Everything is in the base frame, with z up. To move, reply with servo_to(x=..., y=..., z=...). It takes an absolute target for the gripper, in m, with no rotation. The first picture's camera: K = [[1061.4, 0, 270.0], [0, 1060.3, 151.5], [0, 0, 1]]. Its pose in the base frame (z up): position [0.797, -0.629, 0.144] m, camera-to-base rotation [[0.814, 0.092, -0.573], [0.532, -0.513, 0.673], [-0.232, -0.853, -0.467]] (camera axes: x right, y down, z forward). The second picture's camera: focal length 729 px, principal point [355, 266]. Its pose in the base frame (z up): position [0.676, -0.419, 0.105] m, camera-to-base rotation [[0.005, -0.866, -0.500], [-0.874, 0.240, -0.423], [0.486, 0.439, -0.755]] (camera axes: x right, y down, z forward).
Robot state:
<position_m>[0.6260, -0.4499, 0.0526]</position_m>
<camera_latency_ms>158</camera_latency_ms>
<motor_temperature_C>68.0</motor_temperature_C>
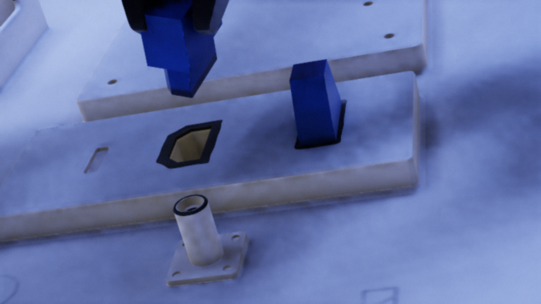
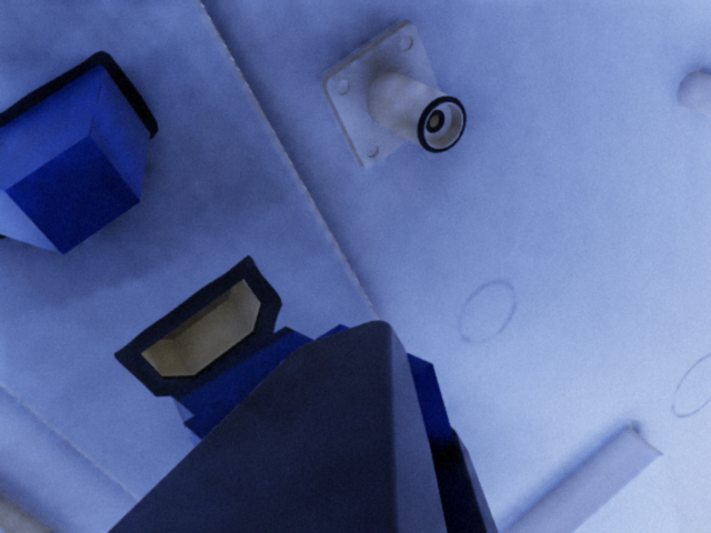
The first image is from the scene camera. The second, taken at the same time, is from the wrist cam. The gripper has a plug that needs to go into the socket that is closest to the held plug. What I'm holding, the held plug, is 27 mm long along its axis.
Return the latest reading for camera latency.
158 ms
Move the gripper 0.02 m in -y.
servo_to(x=0.6260, y=-0.4699, z=0.0526)
